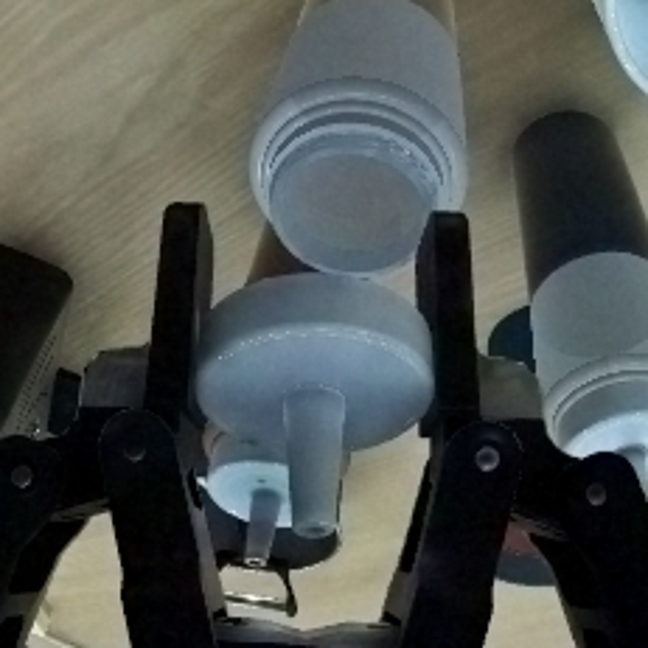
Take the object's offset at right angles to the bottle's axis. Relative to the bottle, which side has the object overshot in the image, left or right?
Left
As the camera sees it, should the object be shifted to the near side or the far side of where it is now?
the near side
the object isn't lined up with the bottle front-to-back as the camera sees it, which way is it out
back, away from the camera
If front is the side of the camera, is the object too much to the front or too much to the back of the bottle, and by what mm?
Too much to the back, 2.5 mm.
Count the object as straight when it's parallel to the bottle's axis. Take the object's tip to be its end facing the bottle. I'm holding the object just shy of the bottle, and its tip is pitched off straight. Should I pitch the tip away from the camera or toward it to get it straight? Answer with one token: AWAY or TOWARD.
AWAY
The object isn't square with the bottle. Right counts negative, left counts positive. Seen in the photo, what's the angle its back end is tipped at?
-7.5°
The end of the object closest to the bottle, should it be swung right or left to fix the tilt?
It should be swung right.
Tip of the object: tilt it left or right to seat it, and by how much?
Right by 7.5°
